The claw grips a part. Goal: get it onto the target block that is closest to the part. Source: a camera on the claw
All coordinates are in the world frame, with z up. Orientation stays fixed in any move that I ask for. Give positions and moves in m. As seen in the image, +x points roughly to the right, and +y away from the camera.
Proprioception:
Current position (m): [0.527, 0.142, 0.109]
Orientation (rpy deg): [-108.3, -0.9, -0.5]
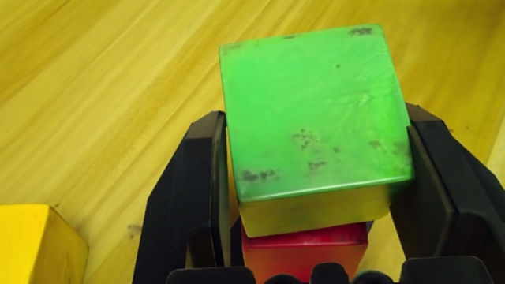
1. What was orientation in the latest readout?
[-108.3, -0.9, -0.5]

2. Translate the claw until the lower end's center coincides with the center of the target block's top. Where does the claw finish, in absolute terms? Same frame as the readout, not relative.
[0.527, 0.142, 0.094]
